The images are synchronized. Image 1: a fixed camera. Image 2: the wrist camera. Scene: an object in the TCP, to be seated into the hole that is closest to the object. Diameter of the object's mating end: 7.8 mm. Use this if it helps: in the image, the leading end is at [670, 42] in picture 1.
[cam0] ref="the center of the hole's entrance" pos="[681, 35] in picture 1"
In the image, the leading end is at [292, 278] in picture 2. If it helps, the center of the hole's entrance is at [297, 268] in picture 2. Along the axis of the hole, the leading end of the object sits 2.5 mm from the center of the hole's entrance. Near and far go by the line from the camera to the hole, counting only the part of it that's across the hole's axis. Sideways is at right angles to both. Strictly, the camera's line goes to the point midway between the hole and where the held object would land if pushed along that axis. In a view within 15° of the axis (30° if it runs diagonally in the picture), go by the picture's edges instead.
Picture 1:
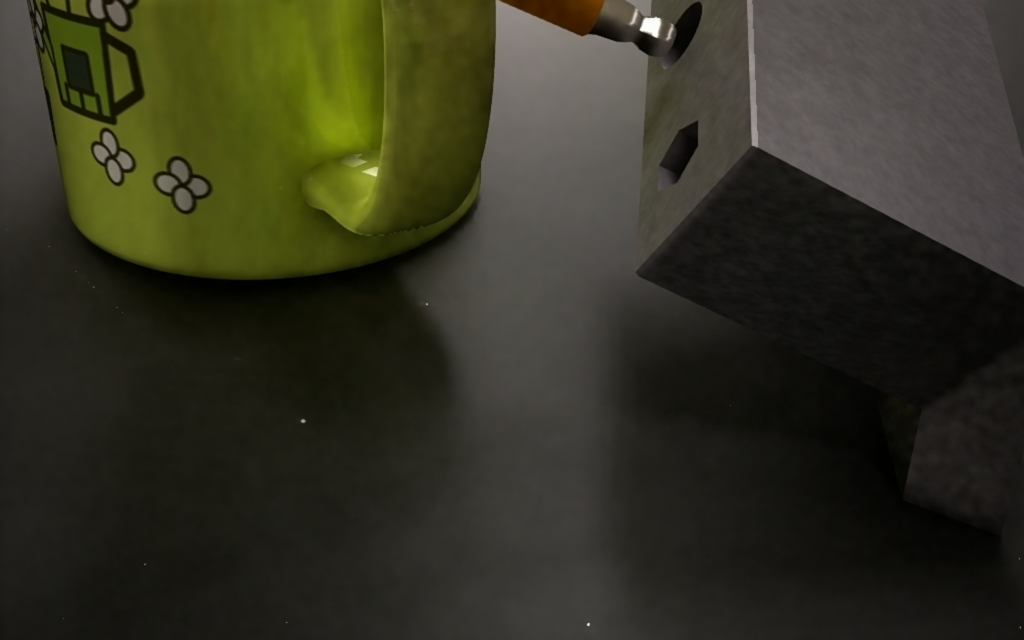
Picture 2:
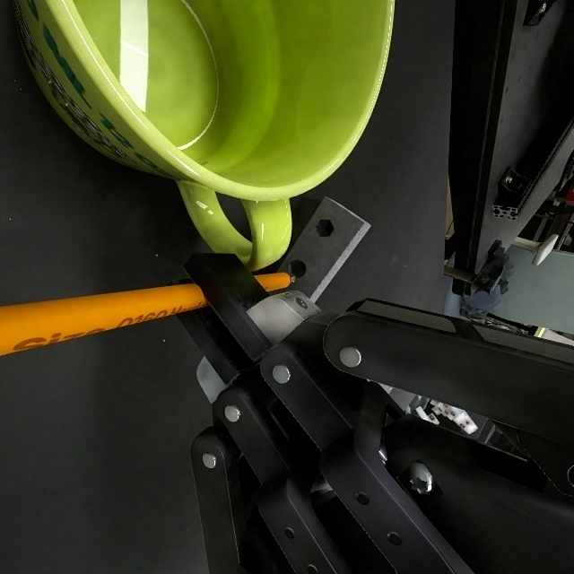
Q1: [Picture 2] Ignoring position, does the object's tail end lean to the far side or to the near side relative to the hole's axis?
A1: far side
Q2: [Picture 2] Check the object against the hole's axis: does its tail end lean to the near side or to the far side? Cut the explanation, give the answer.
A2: far side
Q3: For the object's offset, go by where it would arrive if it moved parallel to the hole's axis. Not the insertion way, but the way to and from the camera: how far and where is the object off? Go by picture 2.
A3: 4 mm too far from the camera
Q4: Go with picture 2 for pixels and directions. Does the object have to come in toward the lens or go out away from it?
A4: in
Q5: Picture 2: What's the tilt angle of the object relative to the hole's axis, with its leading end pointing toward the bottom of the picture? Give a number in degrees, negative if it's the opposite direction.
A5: 5
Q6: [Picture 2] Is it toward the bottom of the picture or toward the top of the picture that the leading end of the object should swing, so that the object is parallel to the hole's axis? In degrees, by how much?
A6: up, 5°
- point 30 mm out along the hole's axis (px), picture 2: [275, 276]
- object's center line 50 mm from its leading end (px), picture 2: [238, 288]
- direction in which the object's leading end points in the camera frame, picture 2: [0.43, -0.11, 0.90]
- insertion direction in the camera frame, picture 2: [0.36, -0.18, 0.92]
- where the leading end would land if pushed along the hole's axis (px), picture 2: [293, 277]
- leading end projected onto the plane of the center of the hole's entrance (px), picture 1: [685, 51]
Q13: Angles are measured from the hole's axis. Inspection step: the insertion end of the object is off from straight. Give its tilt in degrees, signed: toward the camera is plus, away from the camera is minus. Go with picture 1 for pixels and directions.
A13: 4°
